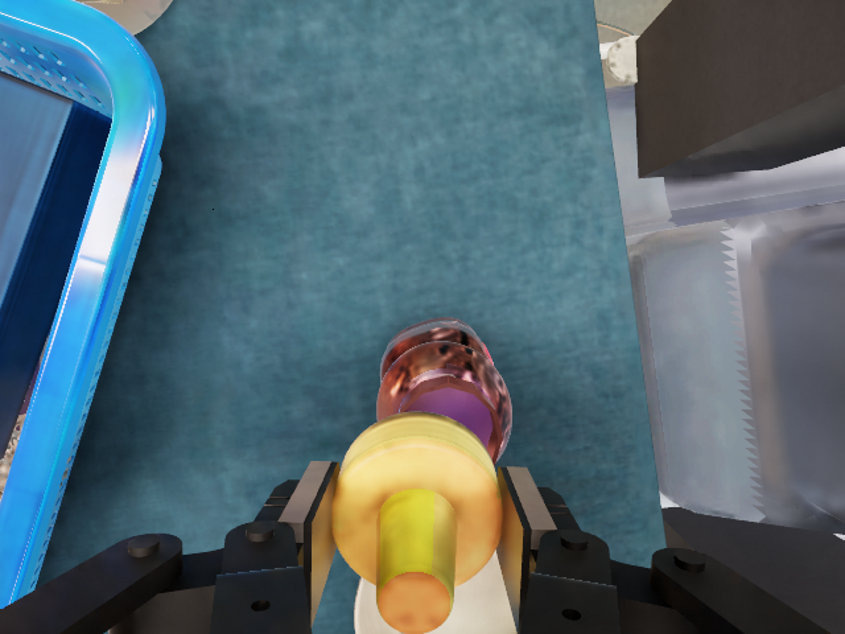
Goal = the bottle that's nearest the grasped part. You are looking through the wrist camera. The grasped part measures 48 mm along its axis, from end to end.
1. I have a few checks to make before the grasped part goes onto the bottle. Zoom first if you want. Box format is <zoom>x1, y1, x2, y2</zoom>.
<zoom>230, 284, 580, 634</zoom>
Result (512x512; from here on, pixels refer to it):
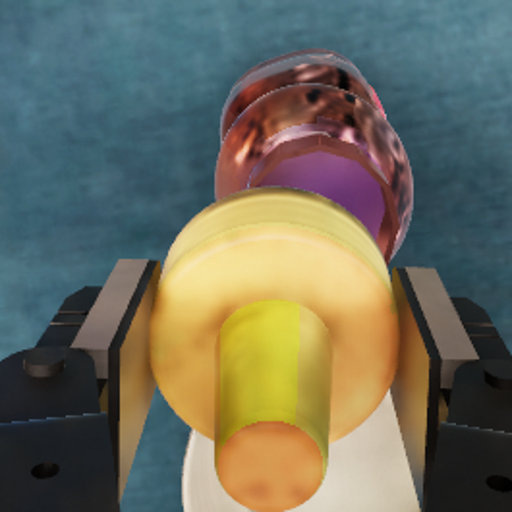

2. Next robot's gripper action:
Tilt the grasped part's back end 8.4° nearer to the camera, pivoting on its leading end. Shift the grasped part 9.4 mm to the right and 2.1 mm nearer to the camera. Then push it straight on.
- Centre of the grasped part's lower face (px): (275, 290)
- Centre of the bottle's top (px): (318, 224)
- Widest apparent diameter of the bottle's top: 160 px
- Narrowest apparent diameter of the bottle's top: 155 px
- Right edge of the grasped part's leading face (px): (388, 284)
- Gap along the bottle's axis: 35.1 mm
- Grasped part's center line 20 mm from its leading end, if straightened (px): (274, 333)
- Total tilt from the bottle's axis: 8.4°
